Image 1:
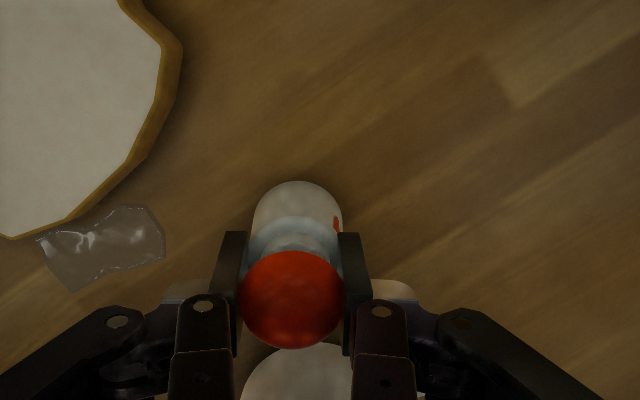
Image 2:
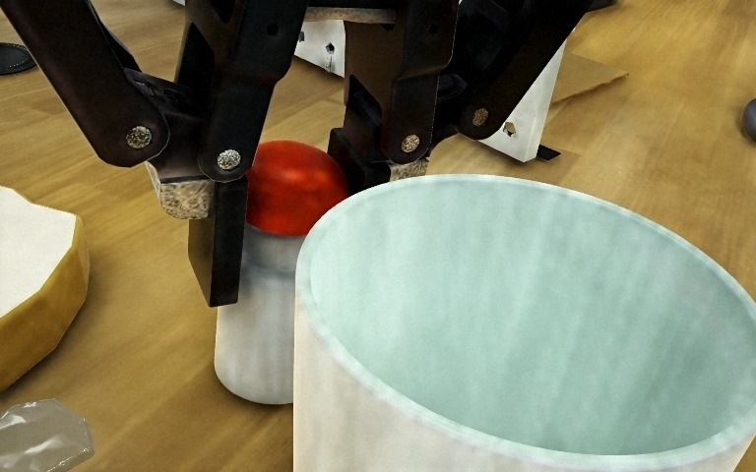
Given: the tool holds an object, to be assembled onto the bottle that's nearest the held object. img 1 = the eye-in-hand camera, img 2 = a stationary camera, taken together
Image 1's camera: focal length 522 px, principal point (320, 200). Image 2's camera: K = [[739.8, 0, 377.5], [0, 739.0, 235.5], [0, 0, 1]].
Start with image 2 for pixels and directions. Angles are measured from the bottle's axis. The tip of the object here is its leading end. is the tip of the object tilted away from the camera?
yes
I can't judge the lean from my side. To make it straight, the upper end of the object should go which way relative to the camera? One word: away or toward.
away
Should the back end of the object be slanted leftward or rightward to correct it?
It should be slanted leftward.
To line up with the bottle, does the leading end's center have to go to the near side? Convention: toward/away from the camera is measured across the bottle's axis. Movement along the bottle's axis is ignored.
no
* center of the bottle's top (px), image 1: (294, 277)
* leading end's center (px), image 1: (292, 293)
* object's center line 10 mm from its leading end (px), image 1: (291, 315)
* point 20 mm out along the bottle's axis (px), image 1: (291, 309)
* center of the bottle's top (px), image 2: (283, 214)
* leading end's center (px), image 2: (286, 199)
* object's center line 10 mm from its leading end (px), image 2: (292, 166)
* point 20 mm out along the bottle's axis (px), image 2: (287, 143)
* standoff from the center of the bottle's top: 6.0 mm
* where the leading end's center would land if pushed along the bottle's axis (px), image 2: (285, 219)
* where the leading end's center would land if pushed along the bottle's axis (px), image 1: (293, 284)
